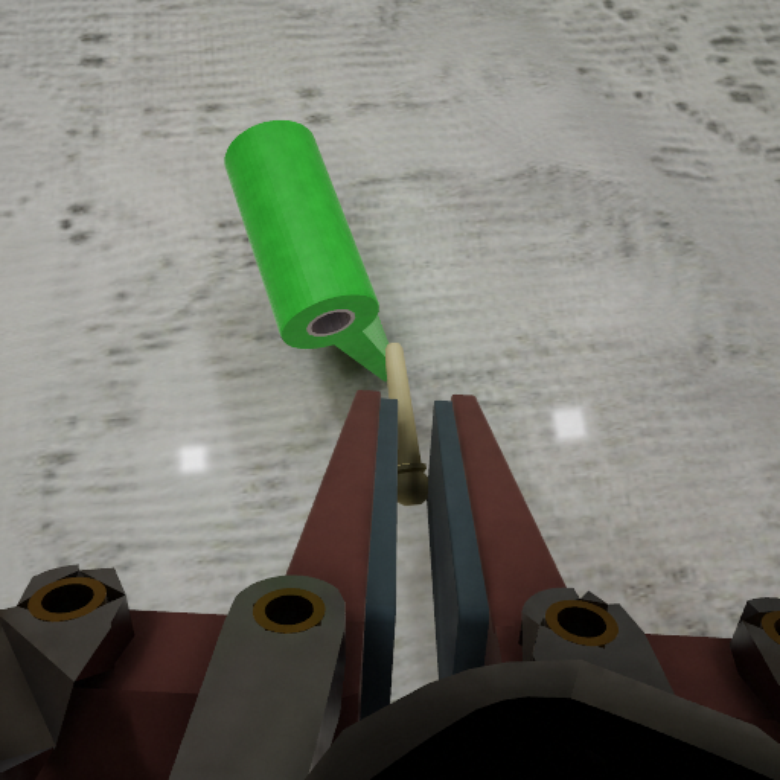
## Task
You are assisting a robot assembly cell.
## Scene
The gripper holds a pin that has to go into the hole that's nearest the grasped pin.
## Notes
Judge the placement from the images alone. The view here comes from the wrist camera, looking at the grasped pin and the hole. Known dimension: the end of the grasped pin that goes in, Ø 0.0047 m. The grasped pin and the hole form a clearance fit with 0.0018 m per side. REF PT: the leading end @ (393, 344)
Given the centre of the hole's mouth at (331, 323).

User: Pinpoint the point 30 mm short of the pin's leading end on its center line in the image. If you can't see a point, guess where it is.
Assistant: (413, 505)
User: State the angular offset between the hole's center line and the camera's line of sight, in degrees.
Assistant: 64°
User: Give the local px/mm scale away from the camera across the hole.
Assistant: 2.3
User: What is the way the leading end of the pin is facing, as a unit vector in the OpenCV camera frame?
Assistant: [-0.12, -0.97, 0.23]
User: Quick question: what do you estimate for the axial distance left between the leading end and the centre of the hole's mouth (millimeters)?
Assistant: 10.4 mm
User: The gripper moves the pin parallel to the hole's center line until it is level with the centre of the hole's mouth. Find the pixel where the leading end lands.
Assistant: (375, 298)
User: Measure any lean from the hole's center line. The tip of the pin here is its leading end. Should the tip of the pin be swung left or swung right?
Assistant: It should be swung left.
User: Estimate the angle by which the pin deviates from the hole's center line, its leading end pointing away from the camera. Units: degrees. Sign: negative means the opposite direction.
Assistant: -6
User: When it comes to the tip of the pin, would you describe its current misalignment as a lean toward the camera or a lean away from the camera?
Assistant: Toward
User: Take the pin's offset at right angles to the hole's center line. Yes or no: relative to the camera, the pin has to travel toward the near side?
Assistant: No
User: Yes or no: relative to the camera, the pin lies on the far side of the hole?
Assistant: No
